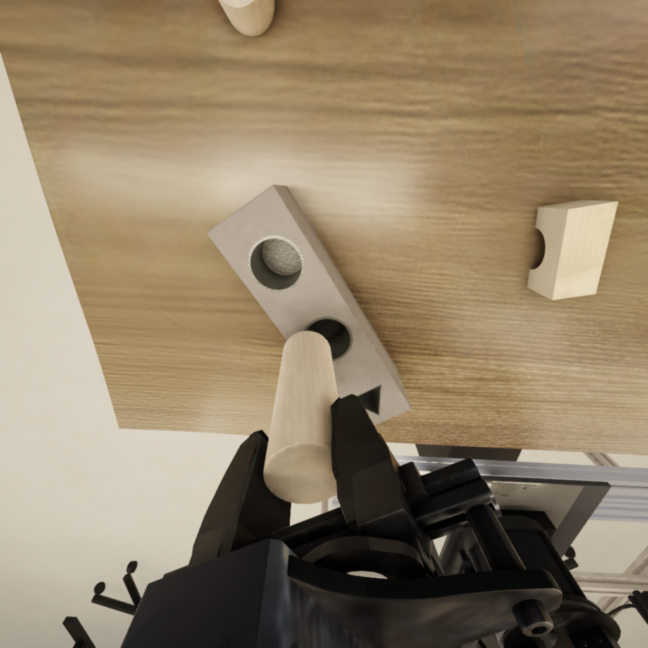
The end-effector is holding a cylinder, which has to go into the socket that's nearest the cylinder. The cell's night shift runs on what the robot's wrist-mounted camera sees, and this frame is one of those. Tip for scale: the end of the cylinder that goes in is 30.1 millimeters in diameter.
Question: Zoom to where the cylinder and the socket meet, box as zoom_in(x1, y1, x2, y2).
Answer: zoom_in(220, 260, 460, 500)
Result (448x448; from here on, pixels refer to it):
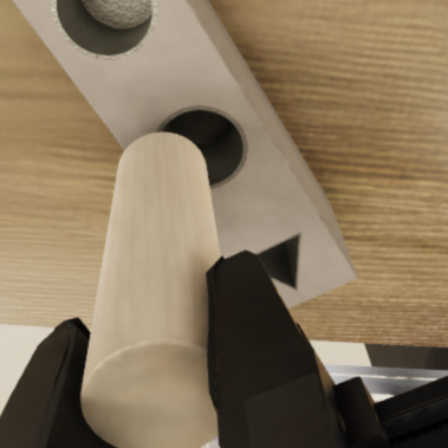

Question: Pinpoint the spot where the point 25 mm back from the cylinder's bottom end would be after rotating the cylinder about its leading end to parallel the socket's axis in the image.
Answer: (156, 214)

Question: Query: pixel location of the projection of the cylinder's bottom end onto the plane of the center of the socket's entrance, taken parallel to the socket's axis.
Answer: (164, 153)

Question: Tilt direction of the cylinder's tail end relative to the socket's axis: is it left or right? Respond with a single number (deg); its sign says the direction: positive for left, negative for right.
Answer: -4

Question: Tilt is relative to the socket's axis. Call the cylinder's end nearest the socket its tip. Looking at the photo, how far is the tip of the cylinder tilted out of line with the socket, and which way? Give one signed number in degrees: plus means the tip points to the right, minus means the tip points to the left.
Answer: -4°

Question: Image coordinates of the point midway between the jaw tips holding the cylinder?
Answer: (170, 329)

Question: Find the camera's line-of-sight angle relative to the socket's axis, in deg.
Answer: 28

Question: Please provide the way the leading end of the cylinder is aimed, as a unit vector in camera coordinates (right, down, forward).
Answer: [-0.06, -0.39, 0.92]

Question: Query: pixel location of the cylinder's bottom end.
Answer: (162, 171)

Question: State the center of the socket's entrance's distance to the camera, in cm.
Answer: 19.4 cm

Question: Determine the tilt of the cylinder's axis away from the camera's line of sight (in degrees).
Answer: 29

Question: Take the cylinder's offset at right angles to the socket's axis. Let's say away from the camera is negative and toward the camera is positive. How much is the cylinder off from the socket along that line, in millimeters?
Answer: -2.6 mm

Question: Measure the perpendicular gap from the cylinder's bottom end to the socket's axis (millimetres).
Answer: 12.8
